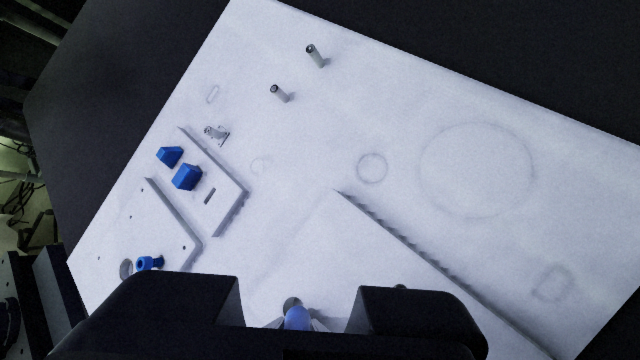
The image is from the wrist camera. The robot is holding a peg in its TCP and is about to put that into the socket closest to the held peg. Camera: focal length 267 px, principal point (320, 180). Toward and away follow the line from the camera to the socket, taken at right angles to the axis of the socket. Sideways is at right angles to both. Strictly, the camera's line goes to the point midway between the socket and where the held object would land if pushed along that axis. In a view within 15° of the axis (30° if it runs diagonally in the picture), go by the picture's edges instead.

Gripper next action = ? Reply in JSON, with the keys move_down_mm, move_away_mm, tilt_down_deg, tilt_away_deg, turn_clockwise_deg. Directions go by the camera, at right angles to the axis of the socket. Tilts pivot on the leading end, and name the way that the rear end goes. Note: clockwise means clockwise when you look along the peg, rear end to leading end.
{"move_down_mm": -5.5, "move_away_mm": 5.1, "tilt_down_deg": -15, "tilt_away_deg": 23, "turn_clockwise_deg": 0}
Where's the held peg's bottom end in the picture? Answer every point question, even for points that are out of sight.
(297, 318)
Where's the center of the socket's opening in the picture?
(293, 310)
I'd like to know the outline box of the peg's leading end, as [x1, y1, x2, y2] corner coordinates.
[285, 305, 310, 332]
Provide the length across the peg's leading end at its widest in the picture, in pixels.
27
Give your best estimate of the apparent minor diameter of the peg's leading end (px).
25
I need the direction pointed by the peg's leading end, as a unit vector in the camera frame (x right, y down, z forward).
[-0.05, 0.16, 0.99]
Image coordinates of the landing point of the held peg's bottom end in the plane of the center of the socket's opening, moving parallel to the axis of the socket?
(303, 315)
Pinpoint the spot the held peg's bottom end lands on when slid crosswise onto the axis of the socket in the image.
(288, 313)
